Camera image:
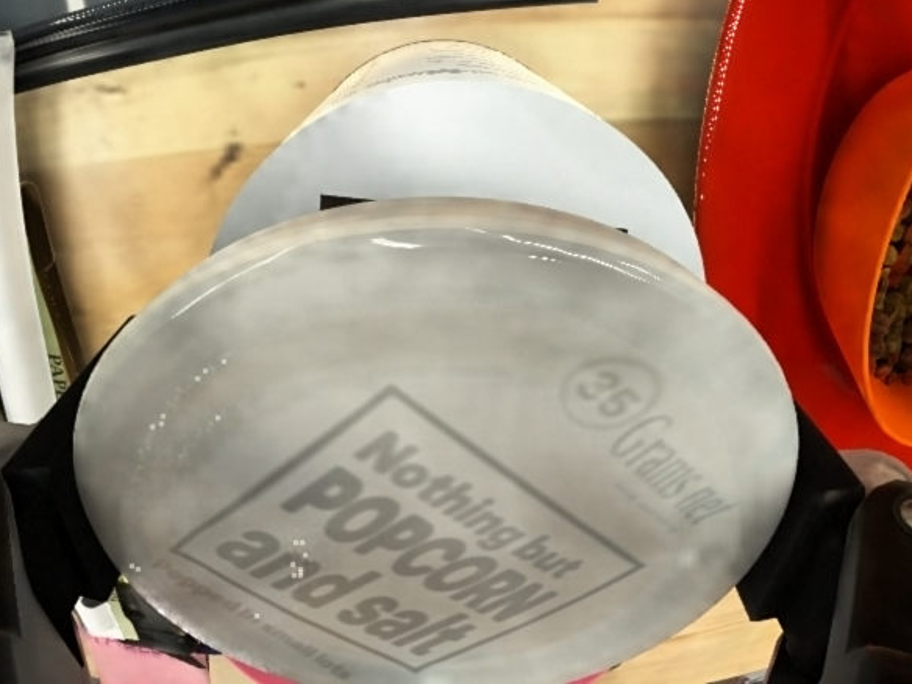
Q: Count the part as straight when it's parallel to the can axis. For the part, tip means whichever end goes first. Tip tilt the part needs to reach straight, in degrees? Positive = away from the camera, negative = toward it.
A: +5°
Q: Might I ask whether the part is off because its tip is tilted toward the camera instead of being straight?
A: Yes
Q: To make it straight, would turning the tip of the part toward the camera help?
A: No
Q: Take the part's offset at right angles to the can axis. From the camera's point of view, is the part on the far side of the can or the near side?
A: The far side
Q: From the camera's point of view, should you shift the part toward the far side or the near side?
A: The near side
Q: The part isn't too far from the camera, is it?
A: Yes, it is.
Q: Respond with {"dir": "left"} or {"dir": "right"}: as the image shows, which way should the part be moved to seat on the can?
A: {"dir": "right"}
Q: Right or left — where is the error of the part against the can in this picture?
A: Left
